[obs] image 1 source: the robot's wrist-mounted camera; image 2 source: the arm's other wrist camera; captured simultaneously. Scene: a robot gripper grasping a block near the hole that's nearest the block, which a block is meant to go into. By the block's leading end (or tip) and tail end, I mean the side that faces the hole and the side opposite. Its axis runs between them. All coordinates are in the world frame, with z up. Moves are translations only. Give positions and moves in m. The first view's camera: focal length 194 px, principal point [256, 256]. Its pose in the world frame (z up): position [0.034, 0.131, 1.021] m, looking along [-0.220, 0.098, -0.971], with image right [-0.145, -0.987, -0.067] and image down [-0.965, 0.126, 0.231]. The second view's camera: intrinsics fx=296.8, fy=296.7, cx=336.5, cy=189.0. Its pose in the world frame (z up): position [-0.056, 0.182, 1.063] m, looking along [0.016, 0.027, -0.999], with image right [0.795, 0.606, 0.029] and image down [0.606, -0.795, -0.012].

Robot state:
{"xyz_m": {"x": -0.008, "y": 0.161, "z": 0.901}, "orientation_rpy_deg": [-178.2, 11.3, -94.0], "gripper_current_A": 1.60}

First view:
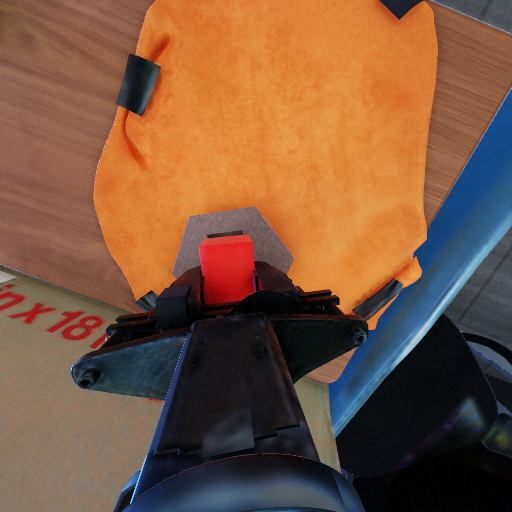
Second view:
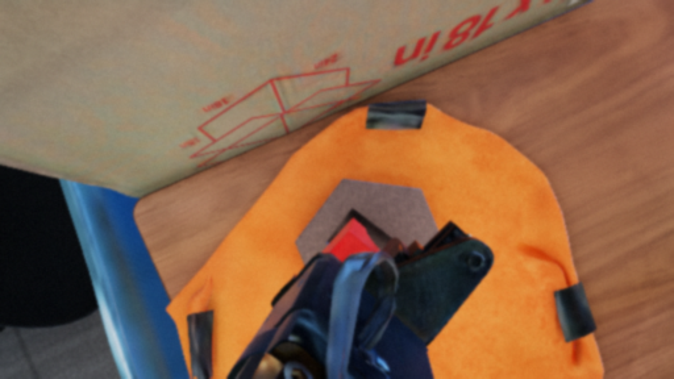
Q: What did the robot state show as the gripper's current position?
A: {"x": -0.008, "y": 0.161, "z": 0.901}
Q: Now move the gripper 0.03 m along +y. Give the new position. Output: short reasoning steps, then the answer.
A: Now at {"x": -0.008, "y": 0.161, "z": 0.901}
Move by {"x": 0.000, "y": 0.030, "z": 0.000}
x: -0.008 + 0.000 = -0.008
y: 0.161 + 0.030 = 0.191
z: 0.901 + 0.000 = 0.901
Answer: {"x": -0.008, "y": 0.191, "z": 0.901}
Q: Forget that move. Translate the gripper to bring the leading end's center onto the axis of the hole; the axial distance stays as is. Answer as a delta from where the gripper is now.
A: {"x": 0.000, "y": 0.006, "z": 0.000}
